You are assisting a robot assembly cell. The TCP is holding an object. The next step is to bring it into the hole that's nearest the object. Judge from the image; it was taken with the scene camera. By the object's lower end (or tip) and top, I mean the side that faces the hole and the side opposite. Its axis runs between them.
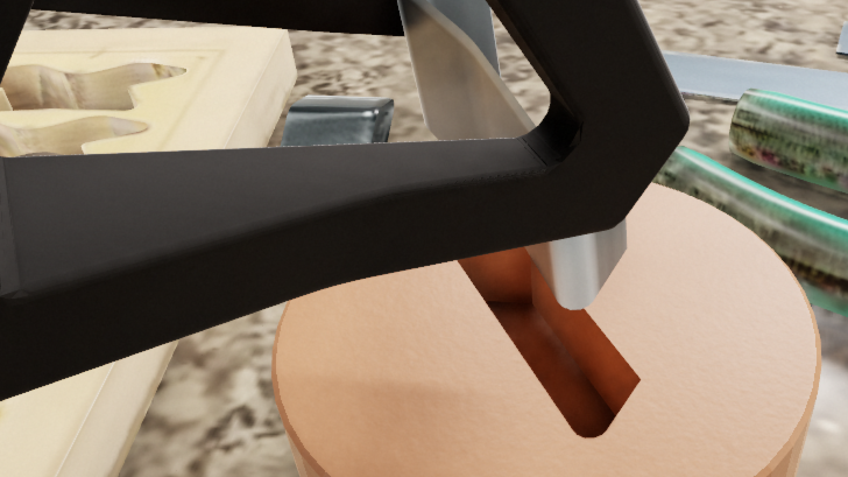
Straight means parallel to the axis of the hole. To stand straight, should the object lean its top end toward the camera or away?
away
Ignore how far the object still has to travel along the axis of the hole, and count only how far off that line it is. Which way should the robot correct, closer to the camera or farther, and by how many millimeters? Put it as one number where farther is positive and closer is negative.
+1.5 mm
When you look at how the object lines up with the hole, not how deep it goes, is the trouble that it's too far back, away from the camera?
No
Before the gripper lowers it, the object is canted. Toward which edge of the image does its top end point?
Left
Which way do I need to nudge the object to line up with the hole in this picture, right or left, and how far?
Right, 2.1 mm
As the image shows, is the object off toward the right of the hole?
No
